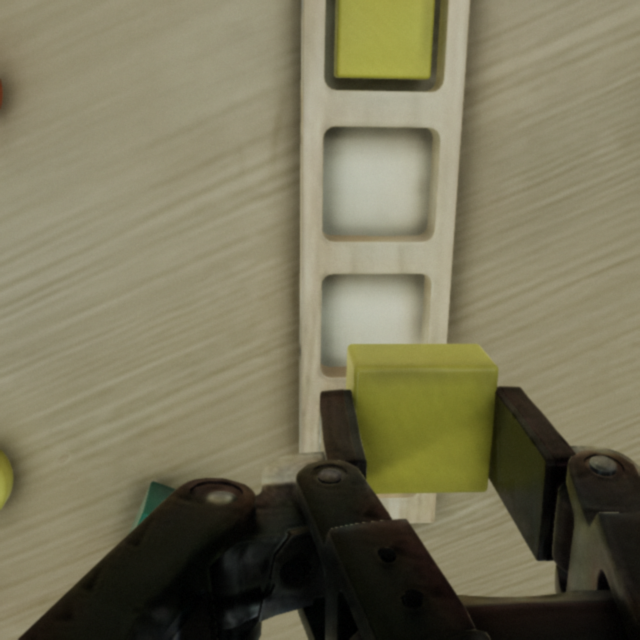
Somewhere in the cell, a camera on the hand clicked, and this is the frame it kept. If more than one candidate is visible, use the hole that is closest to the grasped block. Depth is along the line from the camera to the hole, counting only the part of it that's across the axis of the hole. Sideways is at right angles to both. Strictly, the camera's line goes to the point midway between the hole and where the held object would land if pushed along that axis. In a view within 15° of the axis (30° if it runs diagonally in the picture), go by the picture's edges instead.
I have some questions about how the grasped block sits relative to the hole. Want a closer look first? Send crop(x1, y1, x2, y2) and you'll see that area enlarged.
crop(140, 110, 530, 500)
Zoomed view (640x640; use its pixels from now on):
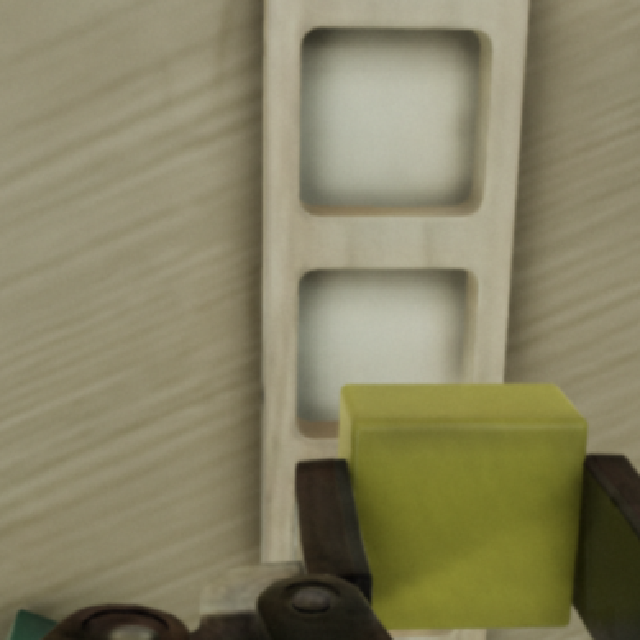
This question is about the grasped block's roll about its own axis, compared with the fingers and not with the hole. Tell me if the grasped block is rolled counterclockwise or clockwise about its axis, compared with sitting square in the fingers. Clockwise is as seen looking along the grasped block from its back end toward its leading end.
clockwise
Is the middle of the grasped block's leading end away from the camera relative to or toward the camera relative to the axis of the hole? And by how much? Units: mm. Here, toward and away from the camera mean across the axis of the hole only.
toward, 10.9 mm
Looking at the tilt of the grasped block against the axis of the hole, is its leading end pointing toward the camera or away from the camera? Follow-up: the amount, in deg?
away, 1 degree
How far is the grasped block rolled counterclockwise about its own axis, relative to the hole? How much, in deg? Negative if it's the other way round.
0
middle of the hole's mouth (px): (385, 355)
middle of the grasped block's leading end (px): (443, 481)
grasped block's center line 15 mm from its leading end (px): (463, 524)
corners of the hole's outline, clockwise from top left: (298, 269), (479, 269), (468, 437), (295, 439)
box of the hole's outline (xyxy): [295, 269, 479, 439]
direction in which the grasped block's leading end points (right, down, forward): [-0.07, -0.28, 0.96]
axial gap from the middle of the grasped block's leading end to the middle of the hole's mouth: 91.6 mm
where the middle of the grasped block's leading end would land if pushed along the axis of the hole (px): (362, 314)
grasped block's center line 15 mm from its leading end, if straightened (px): (464, 525)
